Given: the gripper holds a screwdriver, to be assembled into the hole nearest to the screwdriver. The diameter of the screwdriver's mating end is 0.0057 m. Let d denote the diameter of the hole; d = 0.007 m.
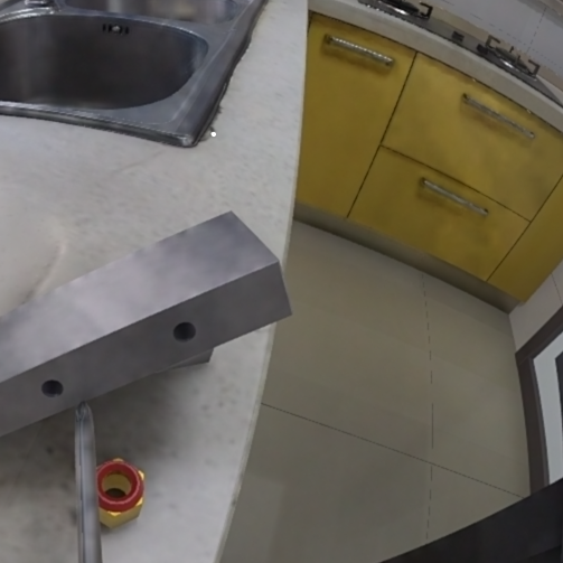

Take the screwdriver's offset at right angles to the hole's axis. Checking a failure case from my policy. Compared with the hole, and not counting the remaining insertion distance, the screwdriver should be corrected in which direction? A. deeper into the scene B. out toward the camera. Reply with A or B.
B
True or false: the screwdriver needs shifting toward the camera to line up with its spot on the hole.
True
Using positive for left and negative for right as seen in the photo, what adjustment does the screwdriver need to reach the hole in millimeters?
+10 mm
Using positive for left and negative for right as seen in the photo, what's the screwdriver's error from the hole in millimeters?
-10 mm
